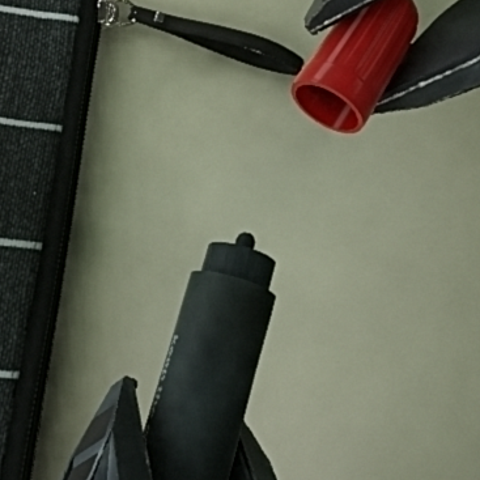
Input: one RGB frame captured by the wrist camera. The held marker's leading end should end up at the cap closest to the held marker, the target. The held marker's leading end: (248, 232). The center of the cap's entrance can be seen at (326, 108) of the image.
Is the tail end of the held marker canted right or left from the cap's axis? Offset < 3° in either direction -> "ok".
right
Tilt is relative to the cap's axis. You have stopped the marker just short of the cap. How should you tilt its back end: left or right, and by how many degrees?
Left, 16°
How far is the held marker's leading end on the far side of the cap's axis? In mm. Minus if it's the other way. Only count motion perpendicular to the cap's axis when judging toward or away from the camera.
-0.4
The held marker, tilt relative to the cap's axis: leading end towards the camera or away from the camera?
away
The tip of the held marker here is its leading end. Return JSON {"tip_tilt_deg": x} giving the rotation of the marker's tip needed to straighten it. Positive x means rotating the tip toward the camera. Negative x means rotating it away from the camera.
{"tip_tilt_deg": 4}
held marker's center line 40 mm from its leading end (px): (195, 418)
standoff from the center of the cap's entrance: 35.4 mm
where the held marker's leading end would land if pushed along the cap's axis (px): (327, 107)
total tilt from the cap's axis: 17°
